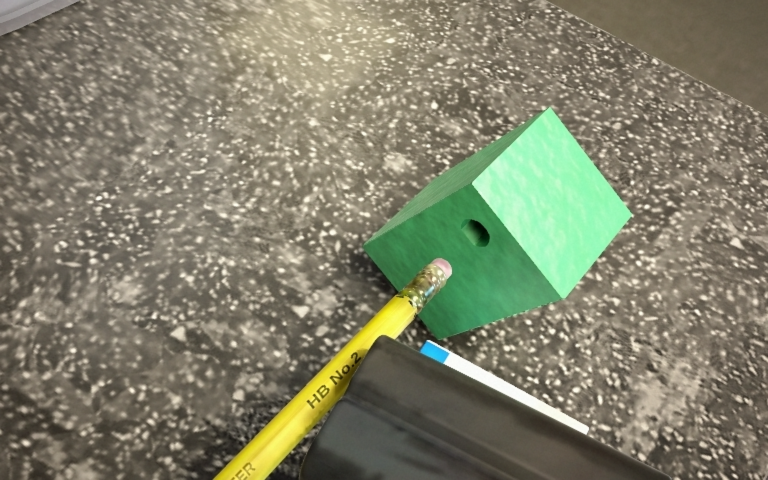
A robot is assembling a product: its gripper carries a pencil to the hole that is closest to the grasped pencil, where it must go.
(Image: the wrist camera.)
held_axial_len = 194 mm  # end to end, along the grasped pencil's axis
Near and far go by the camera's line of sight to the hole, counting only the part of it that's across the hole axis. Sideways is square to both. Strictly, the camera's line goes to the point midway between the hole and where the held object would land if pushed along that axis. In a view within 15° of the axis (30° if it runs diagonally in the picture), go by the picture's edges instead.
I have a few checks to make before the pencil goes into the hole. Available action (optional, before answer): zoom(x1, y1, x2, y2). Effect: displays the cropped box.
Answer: zoom(370, 190, 540, 360)
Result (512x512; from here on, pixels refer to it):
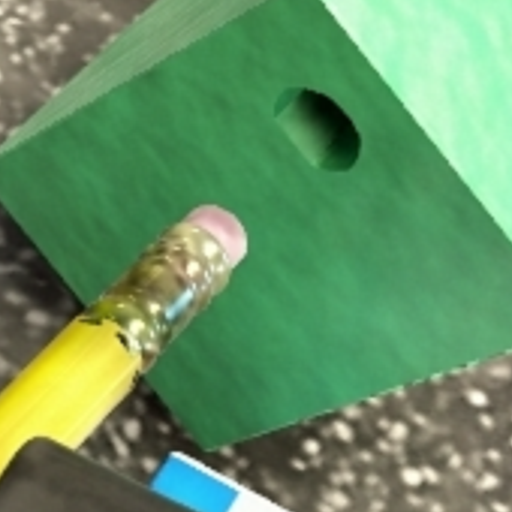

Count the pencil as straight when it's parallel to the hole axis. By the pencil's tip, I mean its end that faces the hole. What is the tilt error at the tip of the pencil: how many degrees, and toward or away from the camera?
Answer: 9.7° away from the camera

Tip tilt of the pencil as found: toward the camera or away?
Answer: As found, the tip is tilted 9.7° away from the camera.
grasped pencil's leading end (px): (220, 231)
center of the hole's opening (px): (316, 129)
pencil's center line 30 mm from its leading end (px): (40, 417)
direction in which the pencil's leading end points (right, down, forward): [0.54, -0.49, 0.68]
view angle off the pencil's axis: 45.4°
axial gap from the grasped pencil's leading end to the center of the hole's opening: 16.4 mm
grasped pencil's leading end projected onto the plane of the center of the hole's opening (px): (319, 128)
